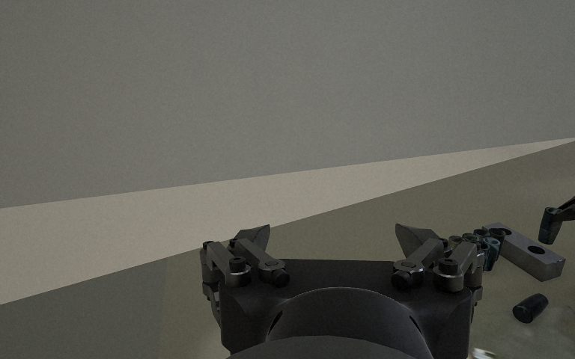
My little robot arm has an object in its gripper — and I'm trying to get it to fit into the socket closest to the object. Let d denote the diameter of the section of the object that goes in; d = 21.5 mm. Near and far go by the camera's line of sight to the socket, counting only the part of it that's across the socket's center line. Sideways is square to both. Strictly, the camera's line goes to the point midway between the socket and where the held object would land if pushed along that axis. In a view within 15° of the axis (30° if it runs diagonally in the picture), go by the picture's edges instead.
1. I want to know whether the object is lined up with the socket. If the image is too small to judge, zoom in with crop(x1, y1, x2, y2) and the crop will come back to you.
crop(475, 190, 575, 290)
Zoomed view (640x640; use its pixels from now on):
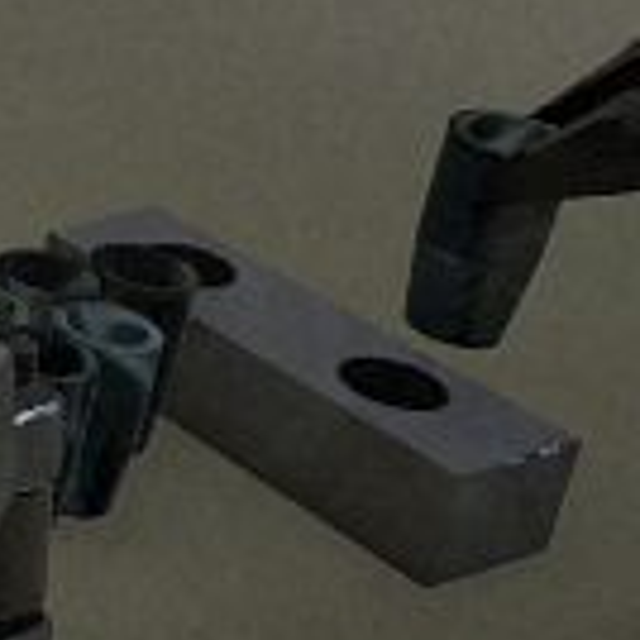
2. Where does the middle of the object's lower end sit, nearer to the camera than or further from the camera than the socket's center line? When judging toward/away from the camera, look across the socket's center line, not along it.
nearer
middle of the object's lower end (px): (451, 325)
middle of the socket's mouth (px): (393, 383)
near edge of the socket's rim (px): (386, 405)
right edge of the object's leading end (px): (502, 340)
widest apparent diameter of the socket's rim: 114 px
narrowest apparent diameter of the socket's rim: 45 px
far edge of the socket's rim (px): (399, 362)
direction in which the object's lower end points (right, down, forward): [0.06, 0.91, 0.41]
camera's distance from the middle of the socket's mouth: 66.0 cm
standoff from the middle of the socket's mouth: 26.4 mm
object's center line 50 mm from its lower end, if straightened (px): (507, 140)
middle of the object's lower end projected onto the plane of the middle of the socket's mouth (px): (424, 417)
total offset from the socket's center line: 13.8 mm
